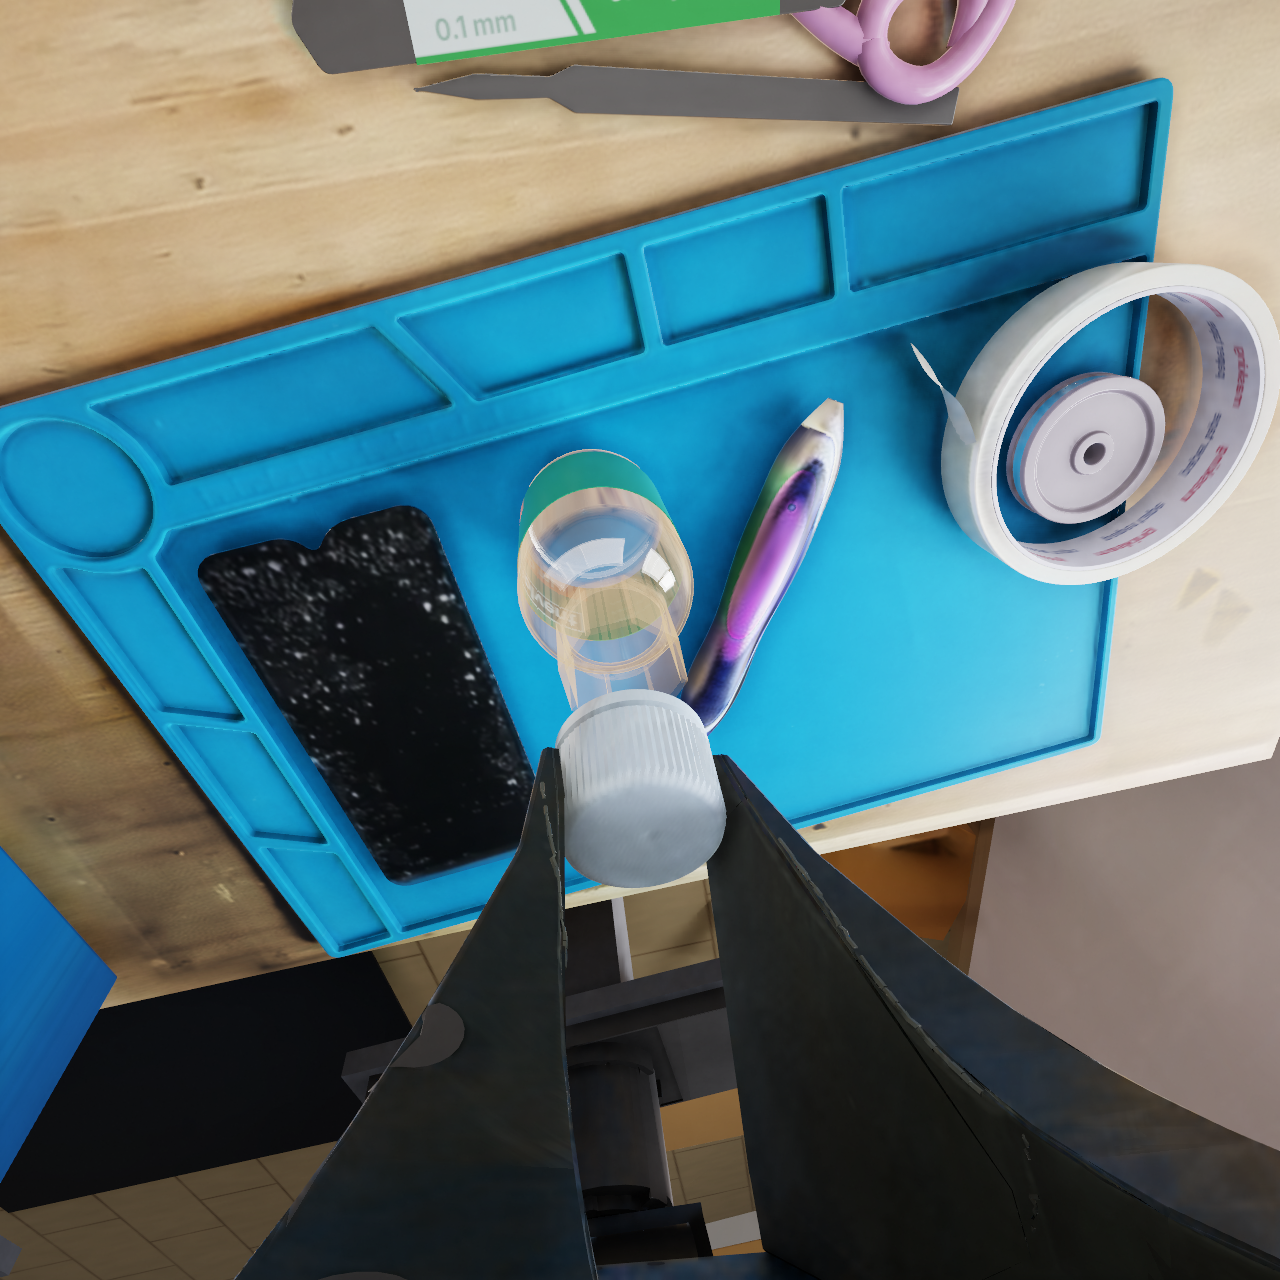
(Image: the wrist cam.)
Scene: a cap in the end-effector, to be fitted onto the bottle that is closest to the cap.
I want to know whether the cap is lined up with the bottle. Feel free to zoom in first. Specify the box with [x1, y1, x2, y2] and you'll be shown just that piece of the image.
[430, 520, 770, 860]
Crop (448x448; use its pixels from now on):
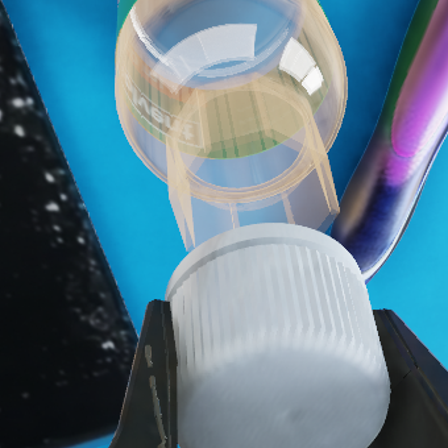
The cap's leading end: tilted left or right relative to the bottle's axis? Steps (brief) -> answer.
Leading end at (265, 301)
20 mm back along its center line: (279, 399)
If it were straight, that would be at (282, 390)
The difference has a component of 4.8 px left
At about 7.16 px/mm, that's 4.8 / 7.16 = 0.7 mm
Its tail end leans asin(0.7 / 20) = 2° that way, so its leading end points right
=> Right
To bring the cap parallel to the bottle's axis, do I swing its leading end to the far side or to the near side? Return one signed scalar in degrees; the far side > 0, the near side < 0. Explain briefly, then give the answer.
If it were straight, the cap would be seen about 39° from end-on
It's seen about 44° from end-on
Its tail end leans 44 - 39 = 5° to the far side, so its leading end points to the near side
=> +5
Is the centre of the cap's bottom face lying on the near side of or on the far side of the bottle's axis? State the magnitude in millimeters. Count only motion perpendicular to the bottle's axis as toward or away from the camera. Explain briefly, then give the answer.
Leading end at (265, 301), bottle at (255, 205)
Gap along the axis ≈ 4.0 mm
Pushed straight on, it lands at (262, 286)
Its miss has a component of 80.6 px to the far side
Scale that way ≈ 5.2 px/mm
Offset = 80.6 / 5.2 = 15.5 mm
=> 15.5 mm to the far side
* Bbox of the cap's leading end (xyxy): [164, 222, 364, 371]
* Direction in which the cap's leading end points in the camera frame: [-0.11, -0.56, 0.82]
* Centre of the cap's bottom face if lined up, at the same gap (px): (258, 219)
